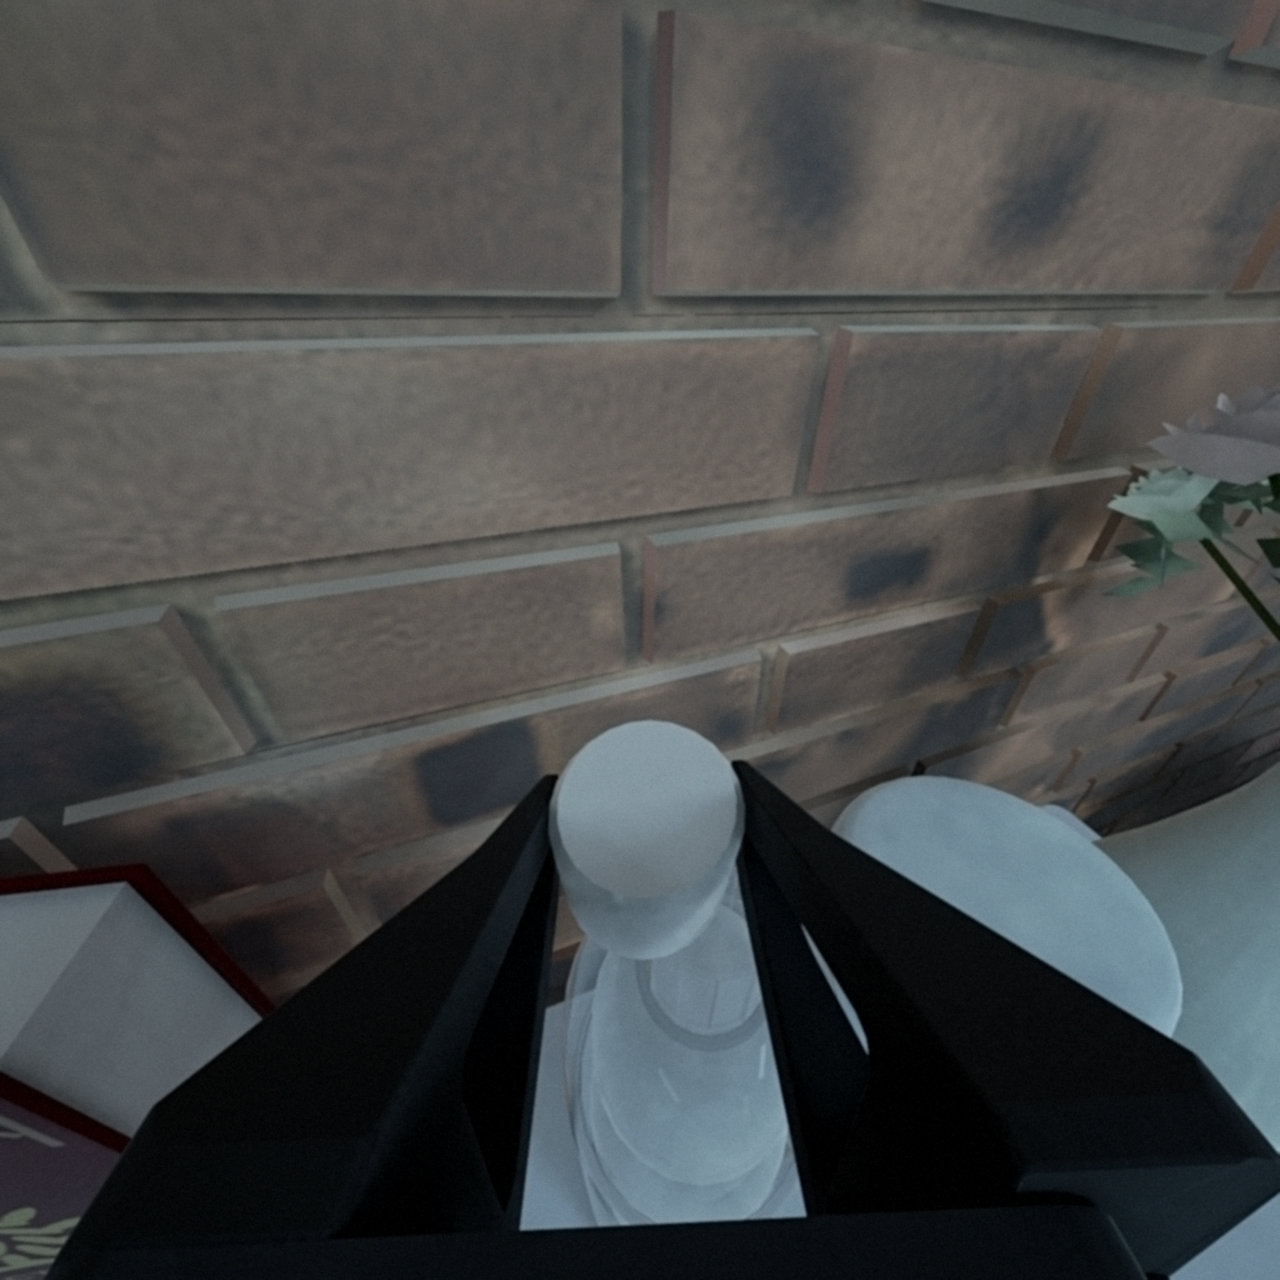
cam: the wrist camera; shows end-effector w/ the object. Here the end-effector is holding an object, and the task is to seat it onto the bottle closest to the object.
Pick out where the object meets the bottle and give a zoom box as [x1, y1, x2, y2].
[400, 670, 830, 1100]
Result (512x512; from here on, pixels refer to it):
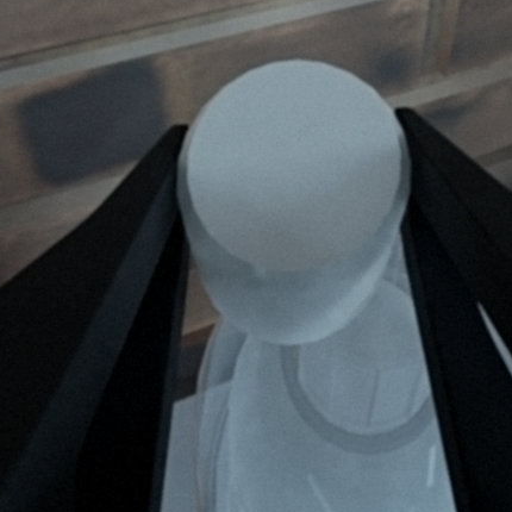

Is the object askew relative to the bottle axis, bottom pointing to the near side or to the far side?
far side

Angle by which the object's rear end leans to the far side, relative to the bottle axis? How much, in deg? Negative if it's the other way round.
-12

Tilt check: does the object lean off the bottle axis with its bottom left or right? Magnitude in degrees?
left, 1°
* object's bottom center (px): [293, 227]
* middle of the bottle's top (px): [373, 280]
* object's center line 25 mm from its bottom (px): [293, 167]
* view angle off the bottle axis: 29°
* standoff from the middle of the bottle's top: 14.7 mm
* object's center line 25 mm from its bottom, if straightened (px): [294, 138]
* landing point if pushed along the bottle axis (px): [292, 271]
